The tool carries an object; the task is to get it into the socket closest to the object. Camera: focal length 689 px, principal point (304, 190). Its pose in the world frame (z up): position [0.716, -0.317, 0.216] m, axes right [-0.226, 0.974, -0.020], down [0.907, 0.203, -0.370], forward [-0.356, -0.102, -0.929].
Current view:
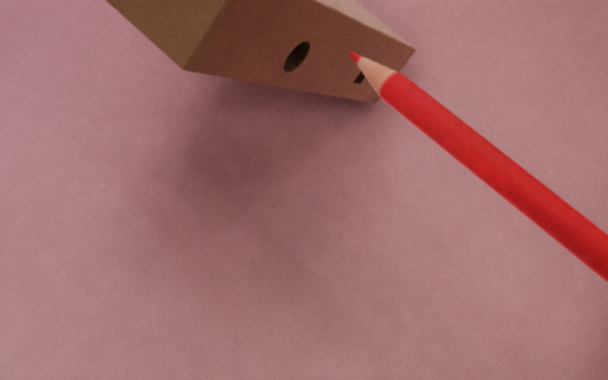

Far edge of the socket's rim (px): (303, 61)
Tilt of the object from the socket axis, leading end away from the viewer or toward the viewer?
Away
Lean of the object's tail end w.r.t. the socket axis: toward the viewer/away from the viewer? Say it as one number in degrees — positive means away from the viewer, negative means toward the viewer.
-5
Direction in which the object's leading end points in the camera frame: [-0.68, -0.64, 0.36]
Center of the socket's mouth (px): (296, 57)
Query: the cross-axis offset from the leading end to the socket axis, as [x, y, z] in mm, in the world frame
[7.2, -4.4, -2.9]
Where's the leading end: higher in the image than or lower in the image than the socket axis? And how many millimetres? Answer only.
Higher, 9 mm
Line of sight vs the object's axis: 65°
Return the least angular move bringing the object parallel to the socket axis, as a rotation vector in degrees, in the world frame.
[-4, 2, 2]
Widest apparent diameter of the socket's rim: 38 px
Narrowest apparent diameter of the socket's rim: 15 px
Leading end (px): (350, 52)
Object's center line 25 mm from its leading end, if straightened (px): (429, 117)
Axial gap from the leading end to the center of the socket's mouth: 10 mm
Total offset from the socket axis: 9 mm
